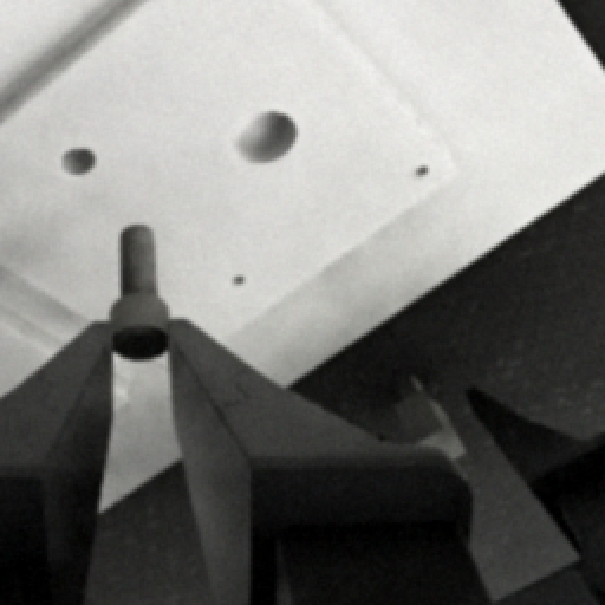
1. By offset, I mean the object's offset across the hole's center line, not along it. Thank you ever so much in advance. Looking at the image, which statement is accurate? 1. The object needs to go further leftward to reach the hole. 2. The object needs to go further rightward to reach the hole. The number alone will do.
1
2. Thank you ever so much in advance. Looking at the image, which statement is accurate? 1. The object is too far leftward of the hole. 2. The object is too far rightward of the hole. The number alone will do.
2
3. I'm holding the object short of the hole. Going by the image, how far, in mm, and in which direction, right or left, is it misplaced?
10.1 mm, right
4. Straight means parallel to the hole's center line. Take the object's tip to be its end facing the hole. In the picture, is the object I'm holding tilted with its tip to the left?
No
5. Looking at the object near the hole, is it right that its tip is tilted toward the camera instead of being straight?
Yes
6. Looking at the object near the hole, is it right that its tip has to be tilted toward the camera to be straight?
No
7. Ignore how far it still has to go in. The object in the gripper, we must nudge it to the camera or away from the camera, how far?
To the camera, 2.2 mm.
